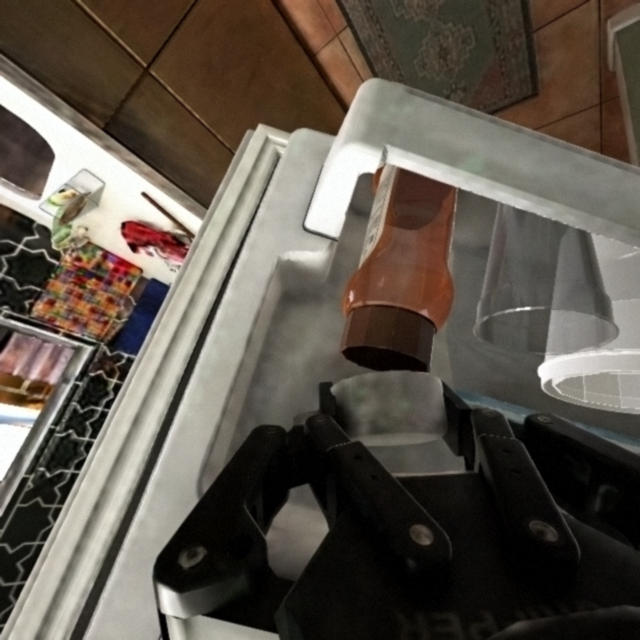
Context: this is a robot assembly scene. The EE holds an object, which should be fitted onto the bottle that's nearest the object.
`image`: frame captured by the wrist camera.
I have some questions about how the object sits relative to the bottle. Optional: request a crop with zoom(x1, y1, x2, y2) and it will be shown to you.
zoom(280, 280, 470, 470)
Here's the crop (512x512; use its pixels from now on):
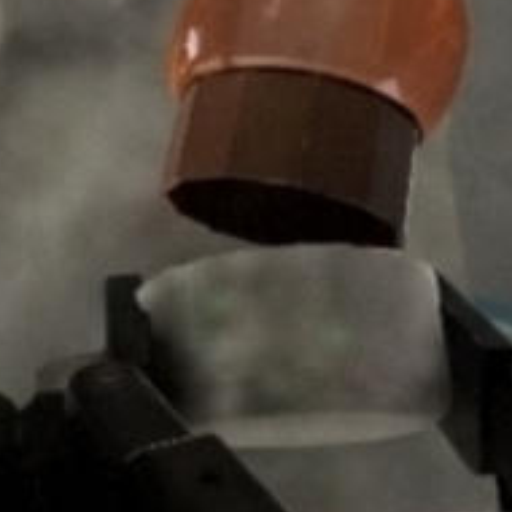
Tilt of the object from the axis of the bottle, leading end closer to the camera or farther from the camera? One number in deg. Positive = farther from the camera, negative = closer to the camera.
6
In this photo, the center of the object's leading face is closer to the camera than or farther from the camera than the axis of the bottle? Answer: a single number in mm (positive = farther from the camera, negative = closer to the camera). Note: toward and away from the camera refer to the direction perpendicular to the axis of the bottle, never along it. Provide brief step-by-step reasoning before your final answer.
Leading end at (280, 292), bottle at (277, 220)
Gap along the axis ≈ 14.2 mm
Pushed straight on, it lands at (293, 219)
Its miss has a component of 3.7 px closer to the camera
Scale that way ≈ 1.4 px/mm
Offset = 3.7 / 1.4 = 2.6 mm
So: -2.6
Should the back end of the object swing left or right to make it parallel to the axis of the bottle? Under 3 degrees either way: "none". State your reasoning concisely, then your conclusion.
Leading end at (280, 292)
20 mm back along its center line: (294, 406)
If it were straight, that would be at (261, 404)
The difference has a component of 33.5 px right
At about 5.94 px/mm, that's 33.5 / 5.94 = 5.6 mm
Its back end leans asin(5.6 / 20) = 16° that way, so its leading end points left
So: Left
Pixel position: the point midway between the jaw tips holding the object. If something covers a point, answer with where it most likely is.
(263, 305)
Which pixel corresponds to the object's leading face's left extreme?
(134, 301)
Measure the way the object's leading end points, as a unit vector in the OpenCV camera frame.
[-0.02, -0.87, 0.49]
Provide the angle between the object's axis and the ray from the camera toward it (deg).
74
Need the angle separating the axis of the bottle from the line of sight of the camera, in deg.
75
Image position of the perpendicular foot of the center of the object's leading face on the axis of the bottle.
(264, 291)
